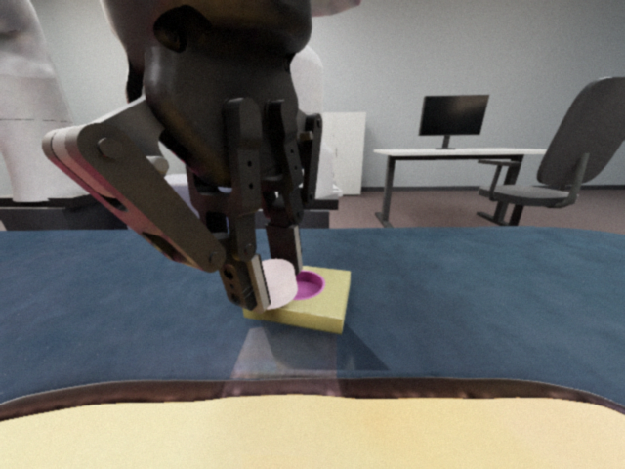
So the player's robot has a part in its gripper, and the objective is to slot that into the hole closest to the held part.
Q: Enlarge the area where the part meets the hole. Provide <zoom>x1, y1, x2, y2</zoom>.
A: <zoom>210, 200, 410, 400</zoom>
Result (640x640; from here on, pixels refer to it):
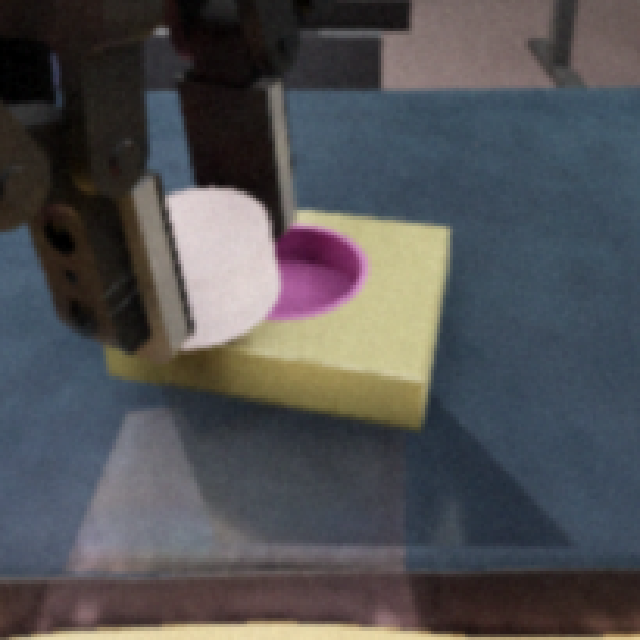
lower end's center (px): (204, 294)
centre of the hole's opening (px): (286, 267)
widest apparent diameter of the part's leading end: 156 px
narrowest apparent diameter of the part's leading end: 96 px
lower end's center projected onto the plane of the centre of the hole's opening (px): (206, 306)
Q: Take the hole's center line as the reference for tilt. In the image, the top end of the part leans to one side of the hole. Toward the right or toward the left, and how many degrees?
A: Toward the left, 5°
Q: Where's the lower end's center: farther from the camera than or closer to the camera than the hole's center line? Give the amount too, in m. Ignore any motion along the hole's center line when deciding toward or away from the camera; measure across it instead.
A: closer, 0.0116 m
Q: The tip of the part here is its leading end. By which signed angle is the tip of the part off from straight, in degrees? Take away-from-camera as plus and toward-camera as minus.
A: +3°
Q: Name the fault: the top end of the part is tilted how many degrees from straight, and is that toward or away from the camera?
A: 3 degrees toward the camera
